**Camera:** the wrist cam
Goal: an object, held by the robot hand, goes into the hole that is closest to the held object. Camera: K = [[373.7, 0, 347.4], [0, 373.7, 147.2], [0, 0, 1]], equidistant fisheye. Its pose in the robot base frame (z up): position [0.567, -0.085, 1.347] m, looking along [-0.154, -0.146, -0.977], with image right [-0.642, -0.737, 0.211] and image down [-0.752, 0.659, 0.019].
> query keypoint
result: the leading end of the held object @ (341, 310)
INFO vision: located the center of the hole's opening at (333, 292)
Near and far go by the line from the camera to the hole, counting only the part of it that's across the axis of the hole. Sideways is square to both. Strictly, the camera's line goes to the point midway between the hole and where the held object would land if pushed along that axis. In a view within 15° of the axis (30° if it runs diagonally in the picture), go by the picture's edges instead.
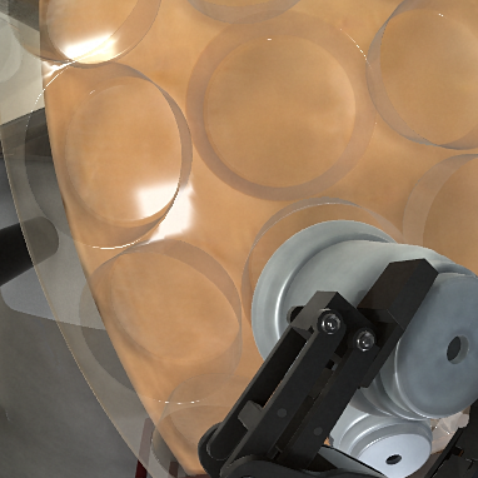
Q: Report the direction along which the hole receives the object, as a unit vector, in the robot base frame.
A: [0.00, 0.00, -1.00]
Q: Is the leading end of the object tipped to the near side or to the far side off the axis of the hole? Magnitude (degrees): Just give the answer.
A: Far side, 7°
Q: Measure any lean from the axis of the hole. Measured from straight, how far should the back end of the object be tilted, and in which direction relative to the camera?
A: 7°, away from the camera
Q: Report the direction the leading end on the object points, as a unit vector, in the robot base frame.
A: [0.01, 0.35, -0.94]
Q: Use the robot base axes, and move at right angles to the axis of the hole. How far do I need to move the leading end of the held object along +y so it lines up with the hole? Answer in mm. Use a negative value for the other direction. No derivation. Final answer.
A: -0.2
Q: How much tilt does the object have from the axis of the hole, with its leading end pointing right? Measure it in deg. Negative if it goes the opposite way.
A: -19
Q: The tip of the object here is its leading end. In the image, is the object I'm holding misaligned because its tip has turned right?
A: No
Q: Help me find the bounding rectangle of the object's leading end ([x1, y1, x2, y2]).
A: [250, 220, 415, 394]
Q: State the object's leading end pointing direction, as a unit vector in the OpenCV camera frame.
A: [-0.46, 0.21, 0.86]
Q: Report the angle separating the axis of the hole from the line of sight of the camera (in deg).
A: 25°
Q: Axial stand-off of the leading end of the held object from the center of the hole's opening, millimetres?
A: 22.3 mm
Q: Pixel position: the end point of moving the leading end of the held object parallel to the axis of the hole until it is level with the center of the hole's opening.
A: (333, 293)
